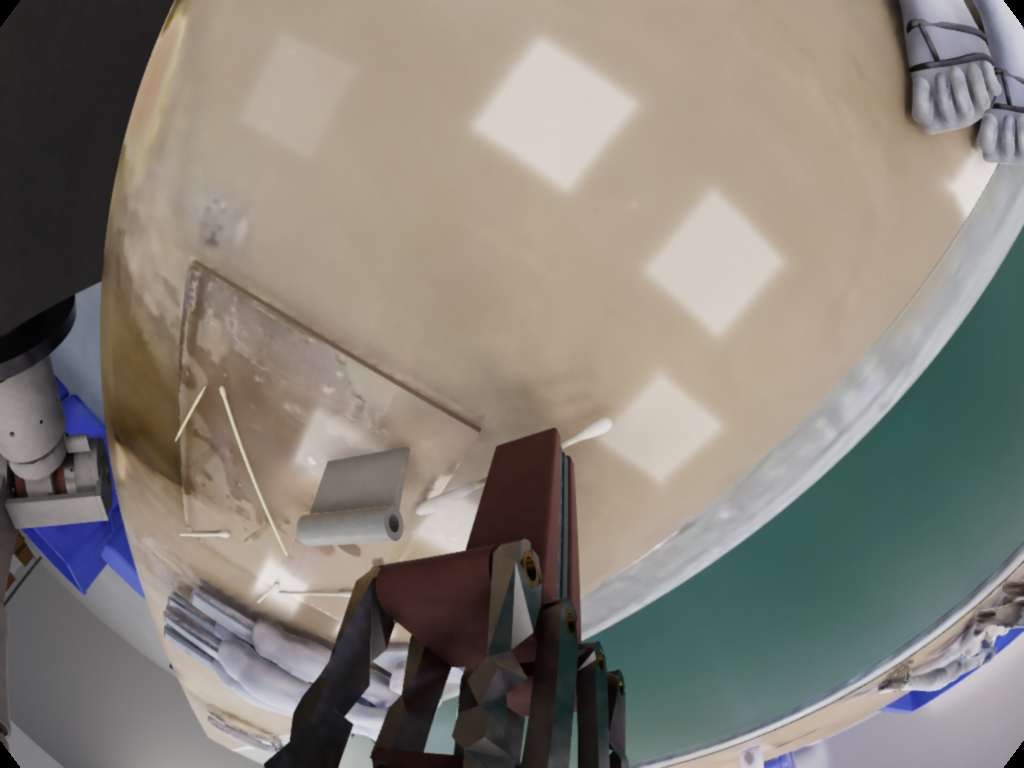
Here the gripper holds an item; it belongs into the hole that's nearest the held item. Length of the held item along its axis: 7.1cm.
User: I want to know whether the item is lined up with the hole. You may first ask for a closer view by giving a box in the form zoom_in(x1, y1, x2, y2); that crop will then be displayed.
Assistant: zoom_in(330, 430, 480, 580)
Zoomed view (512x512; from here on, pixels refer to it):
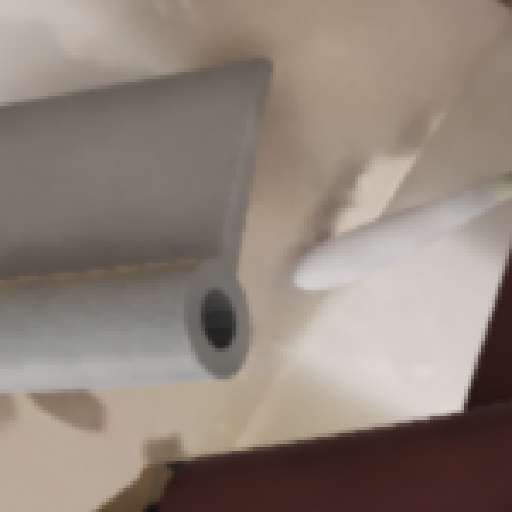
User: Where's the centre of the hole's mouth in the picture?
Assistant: [218, 319]
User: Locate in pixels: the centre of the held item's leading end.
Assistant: [295, 280]
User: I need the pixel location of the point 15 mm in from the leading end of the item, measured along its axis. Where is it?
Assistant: [427, 221]
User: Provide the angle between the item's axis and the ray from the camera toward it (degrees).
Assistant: 69
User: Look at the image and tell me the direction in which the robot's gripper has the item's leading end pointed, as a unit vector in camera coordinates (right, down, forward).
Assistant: [-0.90, 0.44, 0.04]
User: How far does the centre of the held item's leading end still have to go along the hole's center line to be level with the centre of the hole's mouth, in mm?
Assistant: 8.6 mm
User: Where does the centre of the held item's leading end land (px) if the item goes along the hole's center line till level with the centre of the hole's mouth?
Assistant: [222, 288]
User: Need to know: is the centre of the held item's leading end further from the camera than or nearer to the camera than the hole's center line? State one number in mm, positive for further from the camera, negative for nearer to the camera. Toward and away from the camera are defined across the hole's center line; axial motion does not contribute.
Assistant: 1.5
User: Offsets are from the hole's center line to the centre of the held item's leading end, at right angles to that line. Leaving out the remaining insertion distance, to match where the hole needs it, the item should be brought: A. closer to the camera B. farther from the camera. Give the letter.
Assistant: A
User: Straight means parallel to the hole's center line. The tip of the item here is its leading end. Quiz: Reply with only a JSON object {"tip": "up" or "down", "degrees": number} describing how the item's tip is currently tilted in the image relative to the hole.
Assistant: {"tip": "down", "degrees": 16}
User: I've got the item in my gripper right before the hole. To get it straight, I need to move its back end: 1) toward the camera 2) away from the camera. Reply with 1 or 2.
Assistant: 1
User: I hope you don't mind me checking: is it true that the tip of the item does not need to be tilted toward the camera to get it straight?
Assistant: Yes
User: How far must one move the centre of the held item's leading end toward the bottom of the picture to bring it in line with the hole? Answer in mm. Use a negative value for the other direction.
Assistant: 3.1
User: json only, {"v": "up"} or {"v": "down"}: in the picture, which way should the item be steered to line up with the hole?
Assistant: {"v": "down"}
